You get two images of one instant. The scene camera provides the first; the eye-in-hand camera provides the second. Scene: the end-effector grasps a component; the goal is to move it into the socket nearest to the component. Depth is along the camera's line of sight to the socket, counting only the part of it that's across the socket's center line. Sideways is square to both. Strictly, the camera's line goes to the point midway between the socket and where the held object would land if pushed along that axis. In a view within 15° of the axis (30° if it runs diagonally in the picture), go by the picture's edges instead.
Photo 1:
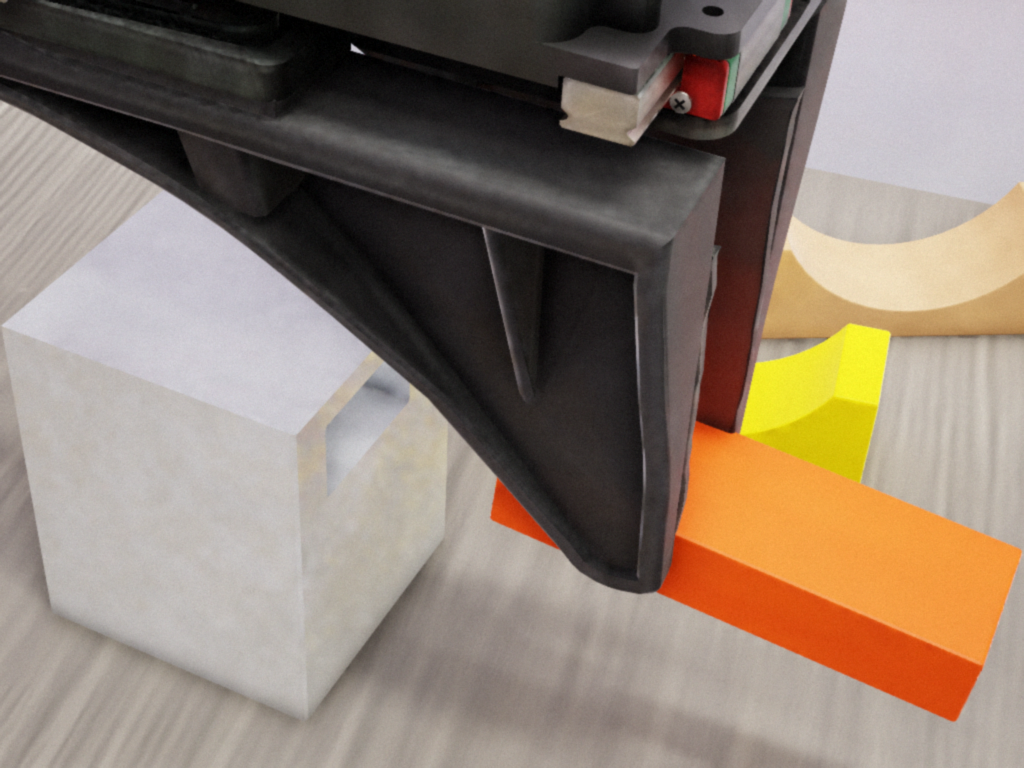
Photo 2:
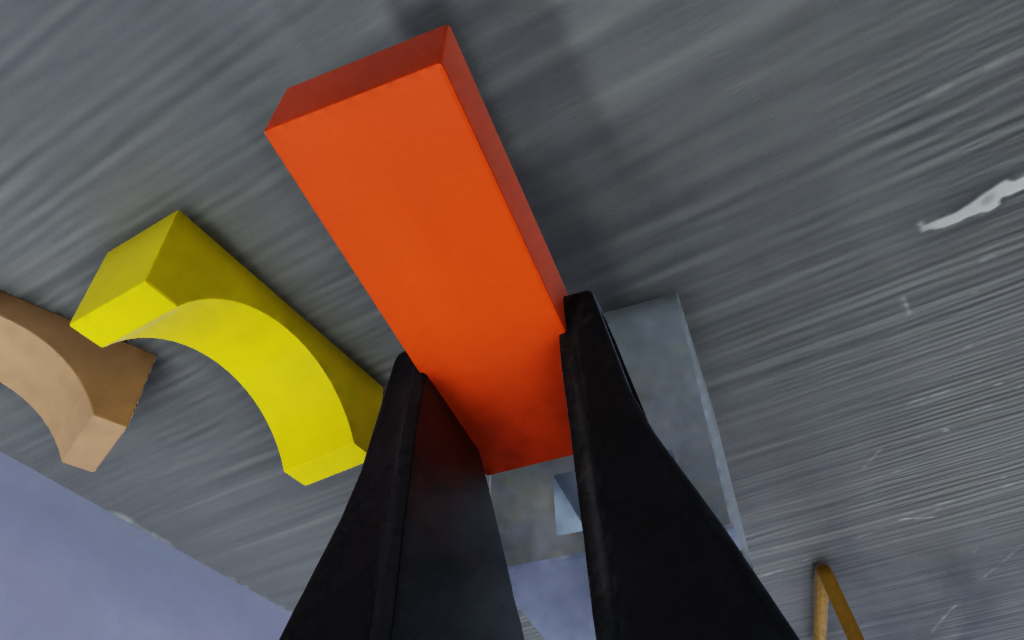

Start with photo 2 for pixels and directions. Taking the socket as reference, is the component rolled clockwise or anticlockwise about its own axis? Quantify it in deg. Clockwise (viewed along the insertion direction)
1° anticlockwise

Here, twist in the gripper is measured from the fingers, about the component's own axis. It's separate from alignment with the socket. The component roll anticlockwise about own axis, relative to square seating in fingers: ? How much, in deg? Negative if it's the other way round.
+1

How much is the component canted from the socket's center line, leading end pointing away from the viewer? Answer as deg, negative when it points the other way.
-5

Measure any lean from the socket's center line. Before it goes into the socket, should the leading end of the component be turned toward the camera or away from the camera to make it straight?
away

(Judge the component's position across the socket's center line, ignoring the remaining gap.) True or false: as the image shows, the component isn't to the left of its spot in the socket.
False

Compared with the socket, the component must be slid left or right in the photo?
Right
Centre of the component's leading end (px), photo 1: (528, 439)
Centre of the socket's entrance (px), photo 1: (369, 413)
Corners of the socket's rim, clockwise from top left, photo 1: (410, 331), (409, 400), (327, 498), (325, 427)
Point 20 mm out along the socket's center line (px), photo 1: (480, 453)
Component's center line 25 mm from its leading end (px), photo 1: (673, 501)
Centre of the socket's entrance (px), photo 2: (615, 492)
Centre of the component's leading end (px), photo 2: (549, 433)
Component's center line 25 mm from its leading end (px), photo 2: (500, 343)
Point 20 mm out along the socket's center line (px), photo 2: (588, 440)
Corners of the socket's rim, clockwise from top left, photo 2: (552, 475), (672, 449), (684, 510), (556, 536)
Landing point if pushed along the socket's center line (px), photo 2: (587, 499)
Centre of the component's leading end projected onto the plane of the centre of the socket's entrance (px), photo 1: (388, 389)

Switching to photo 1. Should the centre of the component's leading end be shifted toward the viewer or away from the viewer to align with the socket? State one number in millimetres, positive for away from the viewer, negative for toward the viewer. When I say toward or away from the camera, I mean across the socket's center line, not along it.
-4.2
